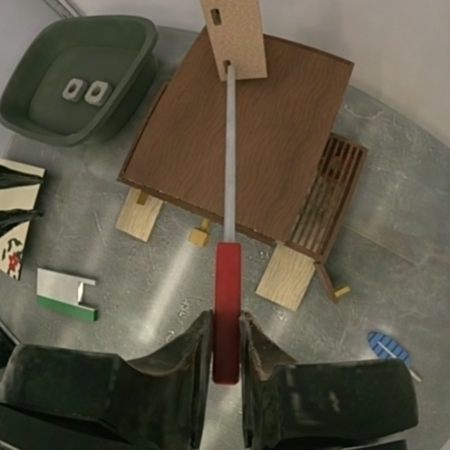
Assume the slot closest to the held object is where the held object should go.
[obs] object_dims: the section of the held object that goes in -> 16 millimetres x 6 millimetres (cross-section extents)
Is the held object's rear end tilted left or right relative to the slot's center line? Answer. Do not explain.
Right
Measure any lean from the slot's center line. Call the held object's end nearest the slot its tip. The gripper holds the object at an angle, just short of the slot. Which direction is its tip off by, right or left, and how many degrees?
Left, 2 degrees
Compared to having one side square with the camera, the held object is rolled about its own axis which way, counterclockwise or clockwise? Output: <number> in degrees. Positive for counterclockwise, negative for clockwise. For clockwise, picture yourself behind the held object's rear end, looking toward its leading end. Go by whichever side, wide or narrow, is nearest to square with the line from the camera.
1
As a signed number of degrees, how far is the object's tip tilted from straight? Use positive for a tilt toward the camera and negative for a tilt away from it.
+2°
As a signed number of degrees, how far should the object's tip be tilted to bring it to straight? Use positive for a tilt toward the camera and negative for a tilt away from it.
-2°
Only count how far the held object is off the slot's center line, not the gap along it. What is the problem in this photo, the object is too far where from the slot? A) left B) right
B
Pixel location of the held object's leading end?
[231, 72]
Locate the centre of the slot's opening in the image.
[227, 67]
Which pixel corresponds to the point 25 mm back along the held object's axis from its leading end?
[231, 87]
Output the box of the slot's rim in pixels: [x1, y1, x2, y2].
[222, 59, 232, 74]
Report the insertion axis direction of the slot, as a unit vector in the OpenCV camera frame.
[0.05, -0.95, 0.30]
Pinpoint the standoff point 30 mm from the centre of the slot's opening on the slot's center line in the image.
[226, 84]
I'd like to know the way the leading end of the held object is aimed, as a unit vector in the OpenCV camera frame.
[0.03, -0.96, 0.27]
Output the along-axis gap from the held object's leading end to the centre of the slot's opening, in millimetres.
12.1
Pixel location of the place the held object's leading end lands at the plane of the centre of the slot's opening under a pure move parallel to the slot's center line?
[231, 65]
